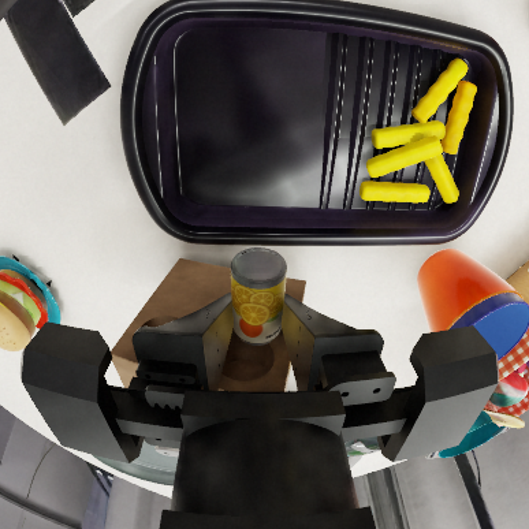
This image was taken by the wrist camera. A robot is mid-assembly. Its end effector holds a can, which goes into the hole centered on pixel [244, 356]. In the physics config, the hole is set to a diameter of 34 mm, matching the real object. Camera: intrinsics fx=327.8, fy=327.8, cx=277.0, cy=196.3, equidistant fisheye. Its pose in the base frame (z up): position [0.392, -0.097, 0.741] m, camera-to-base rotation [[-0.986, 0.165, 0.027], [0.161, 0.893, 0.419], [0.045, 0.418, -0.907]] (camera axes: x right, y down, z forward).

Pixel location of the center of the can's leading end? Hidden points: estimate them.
(257, 330)

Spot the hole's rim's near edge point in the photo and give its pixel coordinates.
(243, 381)

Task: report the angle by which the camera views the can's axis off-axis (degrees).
38

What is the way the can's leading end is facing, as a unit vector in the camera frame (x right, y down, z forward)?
[-0.06, 0.88, 0.47]

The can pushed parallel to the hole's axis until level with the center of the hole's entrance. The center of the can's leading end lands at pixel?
(257, 332)

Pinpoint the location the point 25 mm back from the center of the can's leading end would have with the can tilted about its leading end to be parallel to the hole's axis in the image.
(258, 300)

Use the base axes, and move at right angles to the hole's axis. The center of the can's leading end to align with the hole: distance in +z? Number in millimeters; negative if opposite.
19

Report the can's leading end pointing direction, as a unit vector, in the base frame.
[0.21, 0.97, -0.06]

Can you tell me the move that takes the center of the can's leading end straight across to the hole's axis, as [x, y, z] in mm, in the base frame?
[7.0, -1.6, 18.8]

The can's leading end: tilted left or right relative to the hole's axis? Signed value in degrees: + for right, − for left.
0

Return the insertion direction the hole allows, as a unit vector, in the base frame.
[0.22, 0.98, 0.00]

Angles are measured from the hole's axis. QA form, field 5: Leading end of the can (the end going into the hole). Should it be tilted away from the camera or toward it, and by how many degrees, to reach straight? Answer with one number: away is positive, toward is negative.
-3°

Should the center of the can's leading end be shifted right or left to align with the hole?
Left

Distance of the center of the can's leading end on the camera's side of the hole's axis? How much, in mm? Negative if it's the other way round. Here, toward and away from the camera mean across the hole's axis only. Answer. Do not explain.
-19

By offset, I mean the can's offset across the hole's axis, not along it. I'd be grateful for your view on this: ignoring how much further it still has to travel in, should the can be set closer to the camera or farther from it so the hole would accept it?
closer
